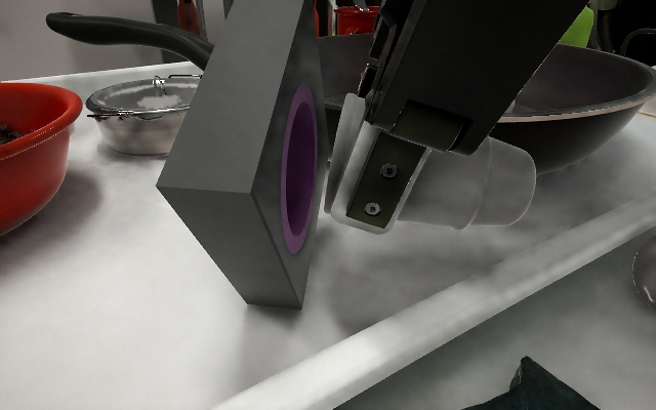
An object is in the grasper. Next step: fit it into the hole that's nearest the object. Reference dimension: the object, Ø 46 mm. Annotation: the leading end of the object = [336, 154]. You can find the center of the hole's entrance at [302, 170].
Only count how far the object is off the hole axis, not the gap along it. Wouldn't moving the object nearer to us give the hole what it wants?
Yes
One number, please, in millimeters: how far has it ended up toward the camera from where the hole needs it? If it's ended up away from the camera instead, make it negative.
-13.6 mm
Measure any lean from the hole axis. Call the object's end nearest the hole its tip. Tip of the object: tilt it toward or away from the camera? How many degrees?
Away, 4°
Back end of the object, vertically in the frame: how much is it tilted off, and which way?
7°, down
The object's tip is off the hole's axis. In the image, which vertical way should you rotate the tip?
Down
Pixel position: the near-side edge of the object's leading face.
[332, 152]
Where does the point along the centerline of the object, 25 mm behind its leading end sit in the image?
[401, 166]
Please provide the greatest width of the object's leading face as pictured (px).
122
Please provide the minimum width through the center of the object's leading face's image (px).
7
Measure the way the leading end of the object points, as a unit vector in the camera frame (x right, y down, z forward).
[-0.98, -0.20, 0.05]
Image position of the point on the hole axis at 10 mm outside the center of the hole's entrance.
[330, 172]
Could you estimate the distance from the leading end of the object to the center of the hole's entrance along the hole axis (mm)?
10.0
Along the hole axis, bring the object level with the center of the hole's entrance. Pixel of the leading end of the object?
[310, 152]
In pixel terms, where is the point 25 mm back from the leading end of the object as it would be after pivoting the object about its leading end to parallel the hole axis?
[402, 158]
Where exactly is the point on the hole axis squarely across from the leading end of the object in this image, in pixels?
[330, 172]
